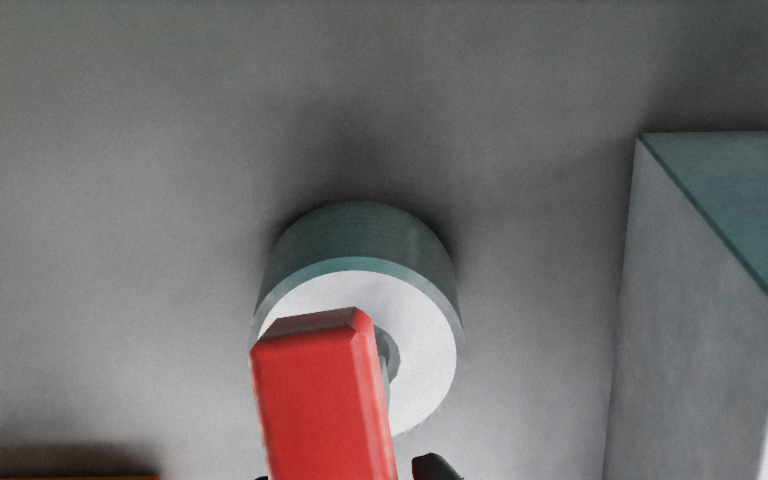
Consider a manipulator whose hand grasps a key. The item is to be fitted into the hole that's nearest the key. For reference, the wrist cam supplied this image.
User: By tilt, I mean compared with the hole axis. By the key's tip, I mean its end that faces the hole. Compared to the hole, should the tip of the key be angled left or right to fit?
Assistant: Left.
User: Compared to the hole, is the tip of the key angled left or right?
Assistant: Right.
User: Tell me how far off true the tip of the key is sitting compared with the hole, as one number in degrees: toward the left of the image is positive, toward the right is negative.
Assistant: -2.8°
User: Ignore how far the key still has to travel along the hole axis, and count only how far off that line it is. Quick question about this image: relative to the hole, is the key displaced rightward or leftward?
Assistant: It's displaced rightward.
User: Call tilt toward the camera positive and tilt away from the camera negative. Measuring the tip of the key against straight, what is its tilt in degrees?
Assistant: -19.9°
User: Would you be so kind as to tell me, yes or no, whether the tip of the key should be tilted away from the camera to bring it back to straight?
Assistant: No
